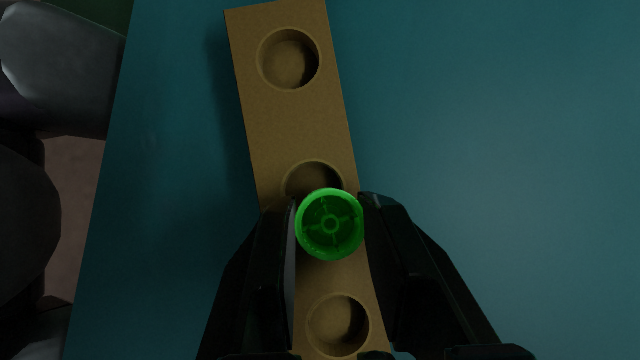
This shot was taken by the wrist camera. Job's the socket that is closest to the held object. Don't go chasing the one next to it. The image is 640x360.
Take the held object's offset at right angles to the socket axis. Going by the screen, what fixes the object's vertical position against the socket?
Bring it higher
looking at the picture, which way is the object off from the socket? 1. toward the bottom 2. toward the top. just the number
1
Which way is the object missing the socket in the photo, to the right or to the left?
It's missing it to the right.
